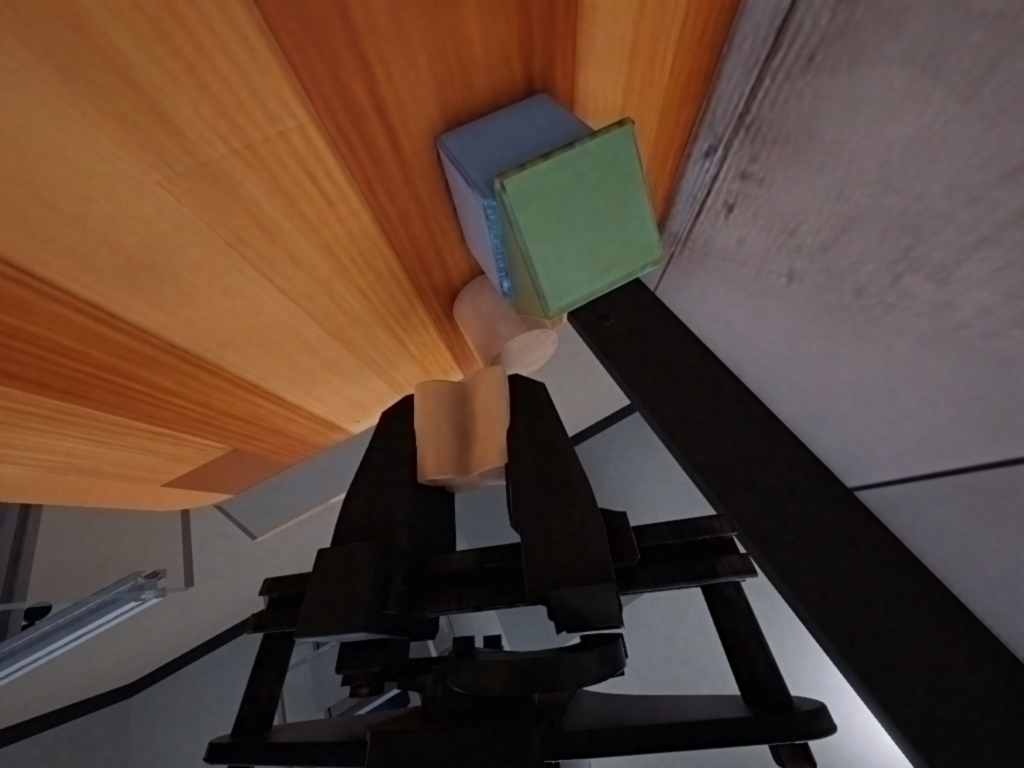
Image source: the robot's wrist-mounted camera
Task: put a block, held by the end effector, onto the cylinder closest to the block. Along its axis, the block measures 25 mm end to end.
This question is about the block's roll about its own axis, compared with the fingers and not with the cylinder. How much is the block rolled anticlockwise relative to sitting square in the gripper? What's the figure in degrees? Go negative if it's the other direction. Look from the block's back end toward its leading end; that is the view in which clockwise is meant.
0
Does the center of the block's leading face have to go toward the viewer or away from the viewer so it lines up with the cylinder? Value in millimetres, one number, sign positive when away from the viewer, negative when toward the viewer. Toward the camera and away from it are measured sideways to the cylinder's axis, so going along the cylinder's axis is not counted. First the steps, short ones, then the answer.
Leading end at [472, 392], cylinder at [523, 358]
Gap along the axis ≈ 10.7 mm
Pushed straight on, it lands at [458, 364]
Its miss has a component of 28.2 px toward the viewer
Scale that way ≈ 1.55 px/mm
Offset = 28.2 / 1.55 = 18.2 mm
Final answer: 18.2
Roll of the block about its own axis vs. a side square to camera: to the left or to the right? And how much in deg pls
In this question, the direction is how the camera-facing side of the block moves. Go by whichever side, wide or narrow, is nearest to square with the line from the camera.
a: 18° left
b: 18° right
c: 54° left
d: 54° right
a
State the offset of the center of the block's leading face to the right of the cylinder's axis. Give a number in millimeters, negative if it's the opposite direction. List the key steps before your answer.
Leading end at [472, 392], cylinder at [523, 358]
Gap along the axis ≈ 10.7 mm
Pushed straight on, it lands at [458, 364]
Its miss has a component of 58.7 px to the left
Scale that way ≈ 3.04 px/mm
Offset = 58.7 / 3.04 = 19.3 mm
Final answer: -19.3
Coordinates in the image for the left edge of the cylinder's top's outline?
[488, 379]
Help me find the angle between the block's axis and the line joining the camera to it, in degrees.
64°
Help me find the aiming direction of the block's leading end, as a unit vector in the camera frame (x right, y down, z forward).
[-0.12, -0.88, 0.45]
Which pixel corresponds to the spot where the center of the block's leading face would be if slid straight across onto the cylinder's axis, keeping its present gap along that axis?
[538, 382]
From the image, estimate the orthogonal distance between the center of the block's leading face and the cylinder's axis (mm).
26.6 mm
